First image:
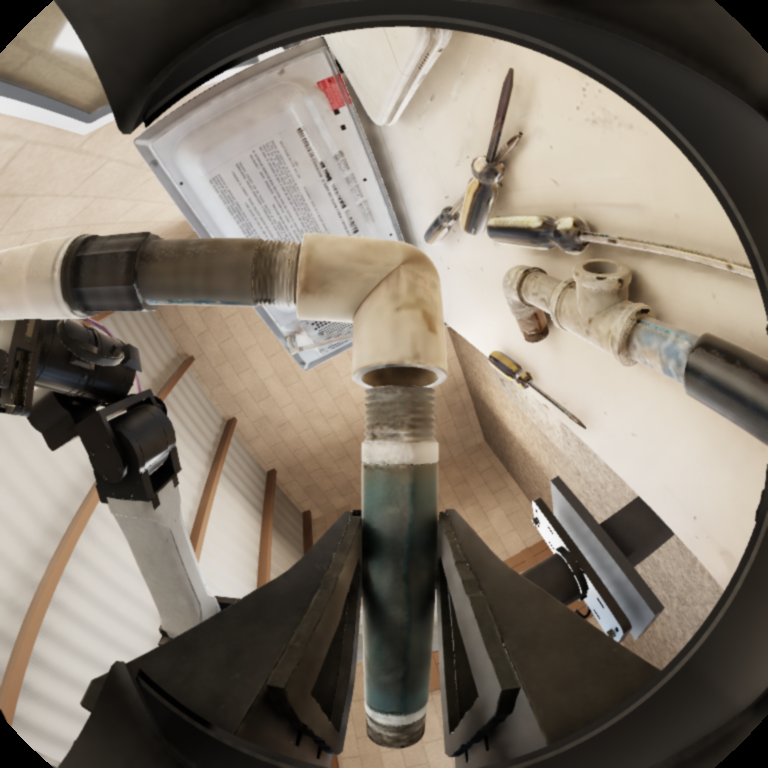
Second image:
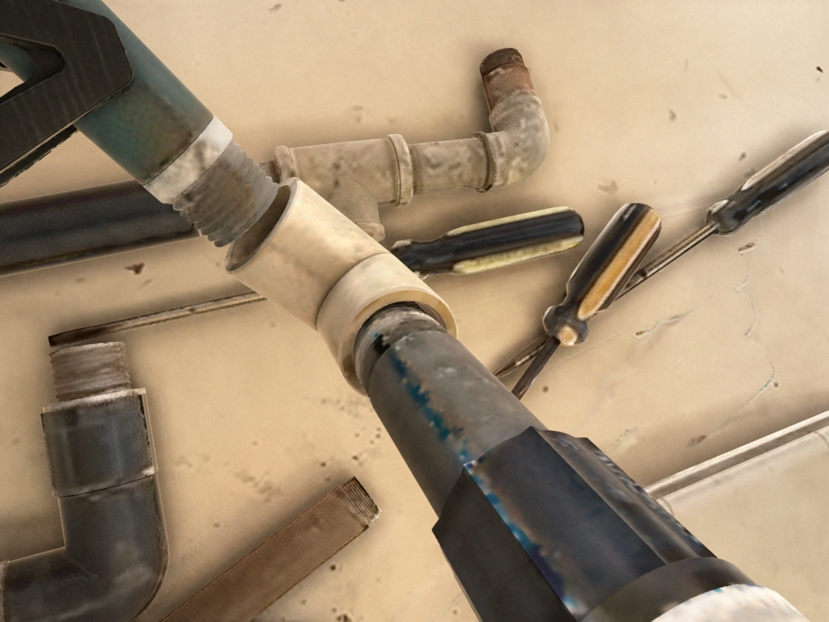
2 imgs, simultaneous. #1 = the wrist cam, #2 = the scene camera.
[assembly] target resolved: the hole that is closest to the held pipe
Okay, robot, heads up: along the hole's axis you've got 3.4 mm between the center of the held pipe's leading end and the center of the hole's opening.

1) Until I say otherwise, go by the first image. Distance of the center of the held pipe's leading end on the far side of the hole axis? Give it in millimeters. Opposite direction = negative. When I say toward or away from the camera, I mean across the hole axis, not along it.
-0.2
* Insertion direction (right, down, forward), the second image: [0.68, 0.52, 0.52]
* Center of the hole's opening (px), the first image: (399, 379)

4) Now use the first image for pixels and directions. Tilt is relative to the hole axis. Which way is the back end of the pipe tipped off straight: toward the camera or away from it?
The back end is tipped away from the camera.

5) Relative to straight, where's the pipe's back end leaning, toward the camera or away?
It's leaning away from the camera.
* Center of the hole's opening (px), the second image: (260, 223)
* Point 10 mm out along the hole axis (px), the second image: (223, 196)
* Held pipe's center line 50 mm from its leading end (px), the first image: (399, 564)
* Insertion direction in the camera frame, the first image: [0.00, -0.96, 0.28]
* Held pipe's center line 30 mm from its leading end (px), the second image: (138, 111)
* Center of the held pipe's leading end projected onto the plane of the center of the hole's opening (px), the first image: (399, 378)
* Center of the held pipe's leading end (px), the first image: (400, 390)
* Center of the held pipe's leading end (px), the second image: (247, 215)
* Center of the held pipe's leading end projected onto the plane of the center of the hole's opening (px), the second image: (259, 224)
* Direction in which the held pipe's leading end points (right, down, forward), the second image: [0.60, 0.62, 0.51]

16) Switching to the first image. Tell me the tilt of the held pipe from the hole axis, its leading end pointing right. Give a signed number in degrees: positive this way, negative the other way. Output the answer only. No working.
1
